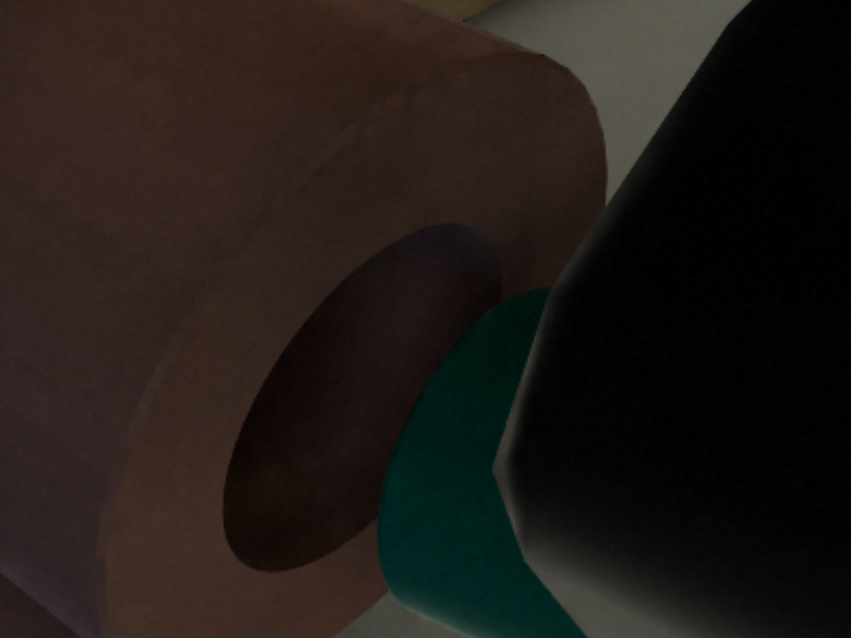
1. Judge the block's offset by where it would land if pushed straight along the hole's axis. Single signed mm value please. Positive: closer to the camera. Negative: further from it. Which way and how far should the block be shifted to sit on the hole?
8

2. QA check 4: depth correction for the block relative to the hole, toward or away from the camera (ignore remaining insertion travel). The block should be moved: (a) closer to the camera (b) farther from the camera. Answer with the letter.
a

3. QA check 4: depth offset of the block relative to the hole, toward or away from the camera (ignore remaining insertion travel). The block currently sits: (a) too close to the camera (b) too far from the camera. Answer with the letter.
b

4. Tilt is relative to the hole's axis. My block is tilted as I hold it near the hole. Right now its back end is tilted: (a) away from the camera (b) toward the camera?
b

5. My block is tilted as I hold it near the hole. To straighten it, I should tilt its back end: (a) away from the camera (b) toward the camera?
a

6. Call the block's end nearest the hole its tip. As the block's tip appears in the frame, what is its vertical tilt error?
Tip tilted down

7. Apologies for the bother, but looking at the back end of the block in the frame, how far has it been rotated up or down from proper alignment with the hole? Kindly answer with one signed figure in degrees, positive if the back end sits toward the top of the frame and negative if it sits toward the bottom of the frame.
+9°
